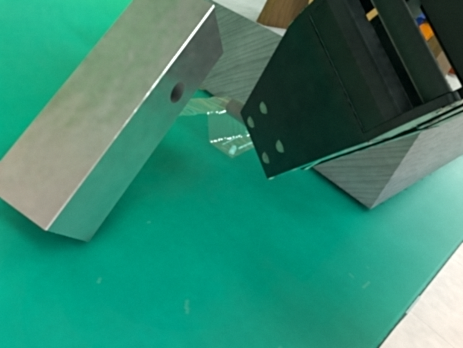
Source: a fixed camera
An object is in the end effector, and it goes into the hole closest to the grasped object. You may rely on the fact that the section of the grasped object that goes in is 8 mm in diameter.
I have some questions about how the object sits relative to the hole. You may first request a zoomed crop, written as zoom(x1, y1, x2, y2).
zoom(130, 20, 240, 130)
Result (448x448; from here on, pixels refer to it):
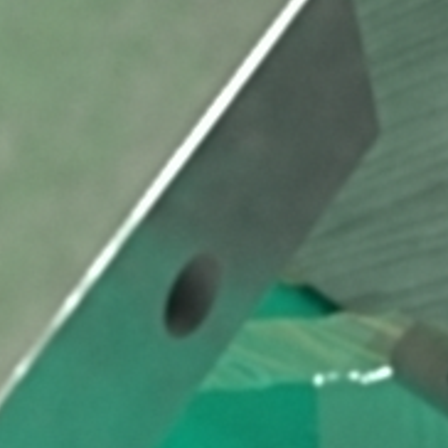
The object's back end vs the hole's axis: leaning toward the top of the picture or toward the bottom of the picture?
down
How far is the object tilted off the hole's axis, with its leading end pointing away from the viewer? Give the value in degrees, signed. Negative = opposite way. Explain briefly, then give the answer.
If it were straight, the object would be seen about 70° from end-on
It's seen about 48° from end-on
Its back end leans 70 - 48 = 22° toward the viewer, so its leading end points away from the viewer
Answer: 22
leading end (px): (416, 353)
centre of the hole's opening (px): (193, 295)
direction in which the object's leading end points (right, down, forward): [-0.62, -0.52, 0.59]
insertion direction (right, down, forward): [-0.84, -0.48, 0.26]
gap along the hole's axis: 26.8 mm
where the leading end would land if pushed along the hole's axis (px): (213, 250)
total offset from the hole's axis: 5.5 mm
